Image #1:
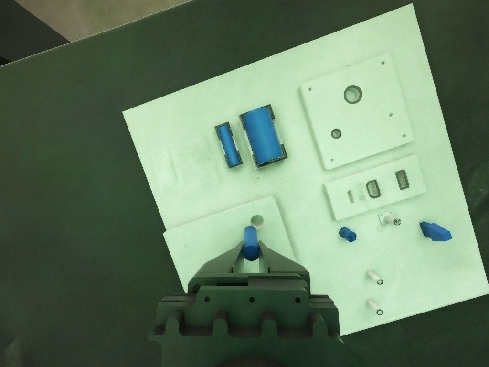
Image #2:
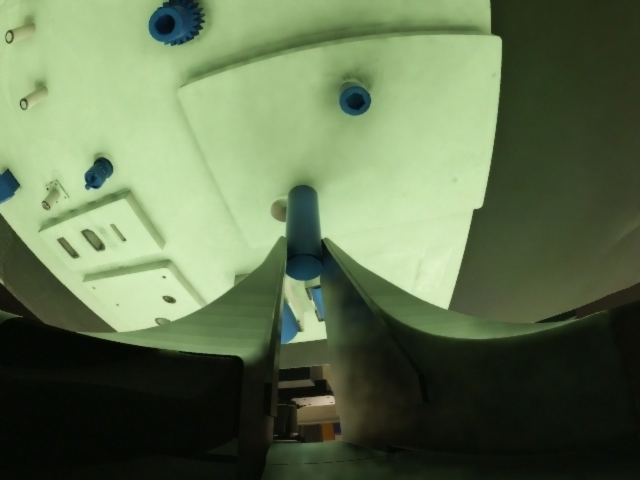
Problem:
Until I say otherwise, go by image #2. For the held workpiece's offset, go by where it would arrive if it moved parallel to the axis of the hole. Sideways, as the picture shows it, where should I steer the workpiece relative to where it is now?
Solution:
Further left
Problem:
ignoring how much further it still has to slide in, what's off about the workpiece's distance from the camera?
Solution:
it's too close
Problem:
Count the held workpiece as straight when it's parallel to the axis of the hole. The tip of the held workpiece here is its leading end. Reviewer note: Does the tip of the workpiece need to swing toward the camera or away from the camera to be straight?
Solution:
The tip needs to swing 3° toward the camera.
